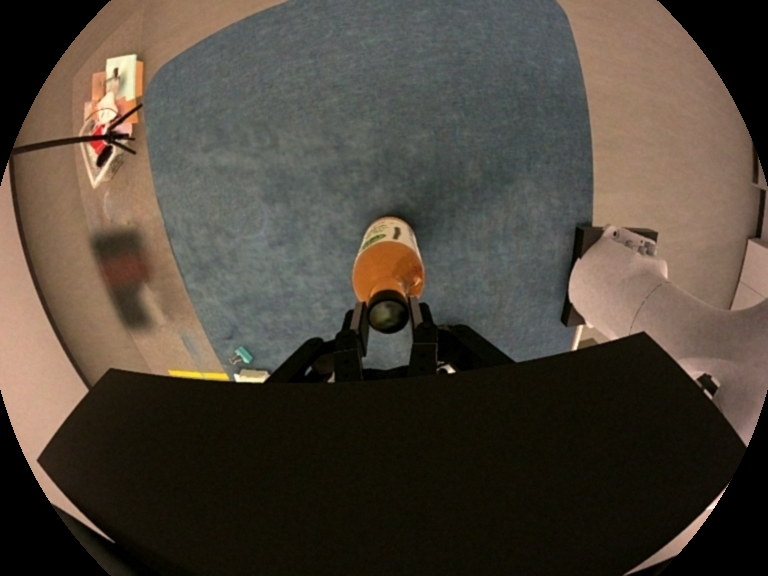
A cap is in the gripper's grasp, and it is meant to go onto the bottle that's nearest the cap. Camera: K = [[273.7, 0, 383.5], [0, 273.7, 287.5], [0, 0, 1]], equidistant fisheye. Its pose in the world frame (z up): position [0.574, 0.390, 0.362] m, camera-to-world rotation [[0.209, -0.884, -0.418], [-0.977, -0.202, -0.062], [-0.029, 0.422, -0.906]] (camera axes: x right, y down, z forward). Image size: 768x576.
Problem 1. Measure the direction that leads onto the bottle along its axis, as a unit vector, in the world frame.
[0.00, 0.00, -1.00]
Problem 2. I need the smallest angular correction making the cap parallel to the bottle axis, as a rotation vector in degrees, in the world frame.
[0, 1, 0]
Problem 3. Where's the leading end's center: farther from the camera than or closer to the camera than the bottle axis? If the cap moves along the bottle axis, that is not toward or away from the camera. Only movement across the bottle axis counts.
farther
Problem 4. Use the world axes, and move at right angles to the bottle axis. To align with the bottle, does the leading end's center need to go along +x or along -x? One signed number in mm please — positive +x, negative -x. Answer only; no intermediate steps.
1.6
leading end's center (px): (387, 307)
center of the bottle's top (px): (387, 303)
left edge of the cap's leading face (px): (367, 306)
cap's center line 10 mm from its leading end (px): (387, 314)
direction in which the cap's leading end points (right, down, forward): [0.03, -0.43, 0.90]
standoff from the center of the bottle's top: 1.9 mm
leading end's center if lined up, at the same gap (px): (387, 305)
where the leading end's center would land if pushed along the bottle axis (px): (387, 305)
